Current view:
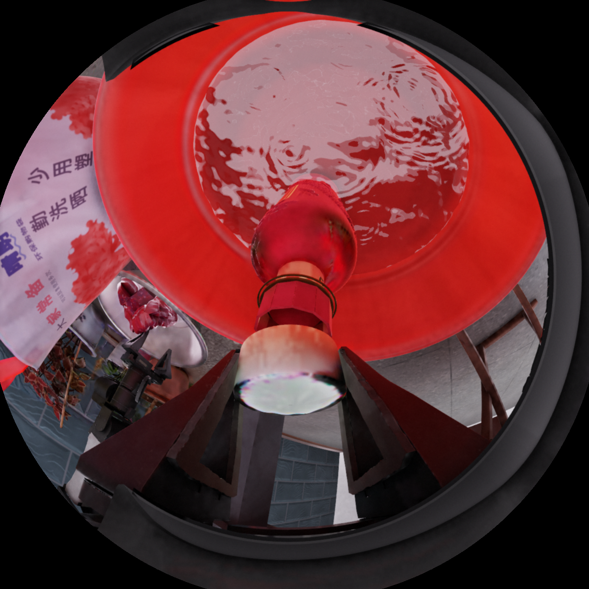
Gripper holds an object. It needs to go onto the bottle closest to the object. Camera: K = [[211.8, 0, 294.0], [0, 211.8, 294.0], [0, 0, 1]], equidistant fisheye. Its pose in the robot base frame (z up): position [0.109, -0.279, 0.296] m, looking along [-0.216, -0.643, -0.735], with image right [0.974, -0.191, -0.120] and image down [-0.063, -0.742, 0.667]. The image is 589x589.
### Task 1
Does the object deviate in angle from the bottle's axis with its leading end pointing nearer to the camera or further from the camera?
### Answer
Further
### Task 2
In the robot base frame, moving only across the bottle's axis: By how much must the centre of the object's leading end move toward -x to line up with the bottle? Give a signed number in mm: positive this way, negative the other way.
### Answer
0.3
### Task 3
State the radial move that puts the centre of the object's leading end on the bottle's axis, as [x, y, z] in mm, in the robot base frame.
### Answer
[-0.3, -0.3, 0.0]
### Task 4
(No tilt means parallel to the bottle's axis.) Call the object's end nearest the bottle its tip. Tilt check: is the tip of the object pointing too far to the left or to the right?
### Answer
left
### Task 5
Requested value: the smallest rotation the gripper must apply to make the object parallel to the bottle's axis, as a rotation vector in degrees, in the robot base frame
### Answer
[1, -9, 0]
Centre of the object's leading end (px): (289, 356)
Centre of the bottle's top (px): (292, 333)
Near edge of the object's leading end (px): (293, 323)
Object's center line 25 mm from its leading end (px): (290, 405)
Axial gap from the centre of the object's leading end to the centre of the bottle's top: 13.7 mm
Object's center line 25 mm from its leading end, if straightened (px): (280, 406)
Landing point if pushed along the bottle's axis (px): (292, 333)
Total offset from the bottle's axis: 0.4 mm
